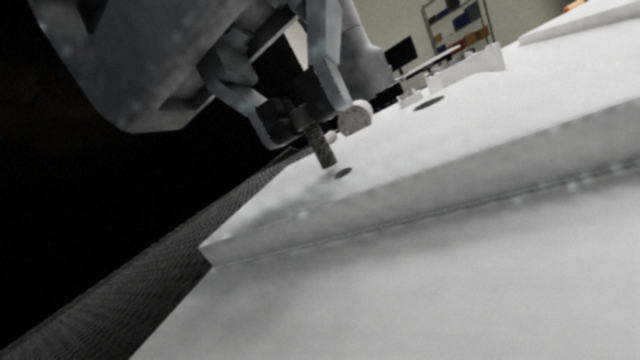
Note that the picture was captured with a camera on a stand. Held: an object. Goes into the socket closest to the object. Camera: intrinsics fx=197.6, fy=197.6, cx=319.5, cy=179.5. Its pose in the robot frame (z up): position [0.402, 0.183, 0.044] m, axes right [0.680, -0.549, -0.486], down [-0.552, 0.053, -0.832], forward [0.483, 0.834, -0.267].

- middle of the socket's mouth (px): [341, 173]
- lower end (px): [330, 165]
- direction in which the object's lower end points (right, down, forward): [0.46, 0.88, 0.12]
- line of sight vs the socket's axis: 73°
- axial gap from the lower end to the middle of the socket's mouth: 2.4 mm
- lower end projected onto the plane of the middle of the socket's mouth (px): [332, 170]
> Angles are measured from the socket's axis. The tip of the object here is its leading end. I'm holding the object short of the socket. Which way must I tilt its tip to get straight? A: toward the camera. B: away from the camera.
B
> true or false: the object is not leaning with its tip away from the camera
true
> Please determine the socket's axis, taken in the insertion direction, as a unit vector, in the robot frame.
[0.00, 0.00, -1.00]
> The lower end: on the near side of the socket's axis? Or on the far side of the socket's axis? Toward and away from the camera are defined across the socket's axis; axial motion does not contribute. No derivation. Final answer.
far side
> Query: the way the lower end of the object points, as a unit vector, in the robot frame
[-0.12, -0.10, -0.99]
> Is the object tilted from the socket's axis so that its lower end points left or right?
left
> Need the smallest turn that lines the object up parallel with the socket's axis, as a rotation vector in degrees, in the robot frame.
[6, -7, 0]
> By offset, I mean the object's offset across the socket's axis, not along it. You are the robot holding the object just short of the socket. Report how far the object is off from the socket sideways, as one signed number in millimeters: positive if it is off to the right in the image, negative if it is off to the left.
-2.7 mm
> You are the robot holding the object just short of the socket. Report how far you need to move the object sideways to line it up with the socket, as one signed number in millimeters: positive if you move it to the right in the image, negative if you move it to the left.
+2.7 mm
